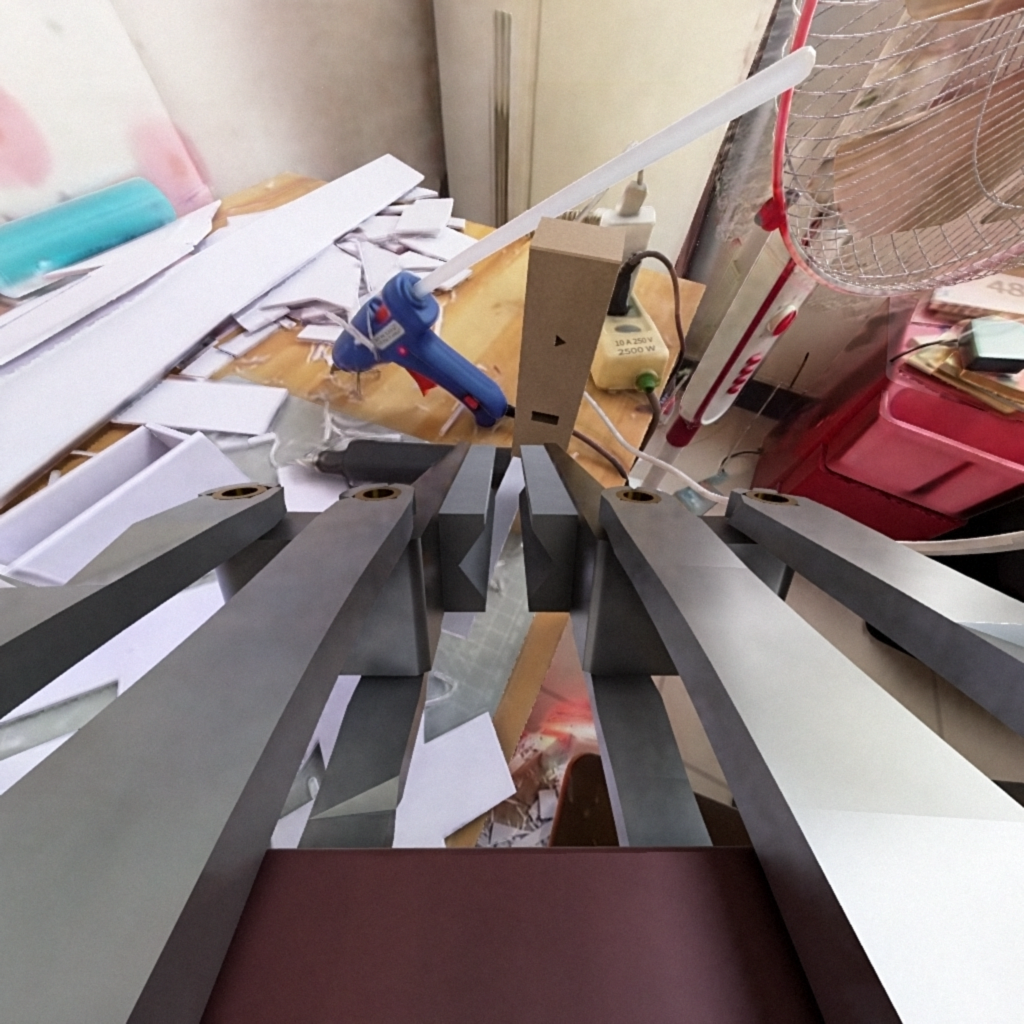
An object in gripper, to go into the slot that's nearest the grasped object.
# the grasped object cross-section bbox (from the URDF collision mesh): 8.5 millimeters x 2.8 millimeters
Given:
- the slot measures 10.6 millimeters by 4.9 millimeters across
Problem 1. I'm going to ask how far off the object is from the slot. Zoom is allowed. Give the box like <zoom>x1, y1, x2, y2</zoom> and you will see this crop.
<zoom>450, 370, 610, 530</zoom>
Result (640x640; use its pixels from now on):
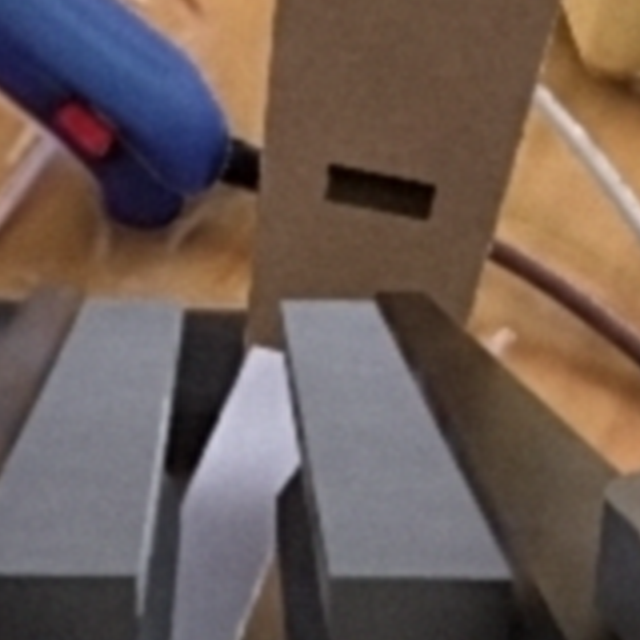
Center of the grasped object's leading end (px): (295, 366)
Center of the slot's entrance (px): (379, 192)
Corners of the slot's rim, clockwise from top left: (328, 162), (437, 185), (428, 221), (323, 200)
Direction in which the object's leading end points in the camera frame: [0.31, -0.77, 0.57]
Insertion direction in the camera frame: [0.22, -0.83, 0.51]
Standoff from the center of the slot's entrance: 20.6 mm
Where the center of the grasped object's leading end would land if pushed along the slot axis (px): (338, 207)
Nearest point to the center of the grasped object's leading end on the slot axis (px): (339, 353)
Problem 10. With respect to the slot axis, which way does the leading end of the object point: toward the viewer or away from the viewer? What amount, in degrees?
3.9 degrees away
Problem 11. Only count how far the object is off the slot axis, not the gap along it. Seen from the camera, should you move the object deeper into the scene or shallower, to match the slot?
Shallower
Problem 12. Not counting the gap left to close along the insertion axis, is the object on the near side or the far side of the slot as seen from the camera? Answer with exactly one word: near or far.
far
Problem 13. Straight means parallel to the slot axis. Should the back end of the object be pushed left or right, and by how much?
Right, 5.8°
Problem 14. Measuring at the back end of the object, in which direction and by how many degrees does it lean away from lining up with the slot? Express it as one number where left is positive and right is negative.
+5.8°
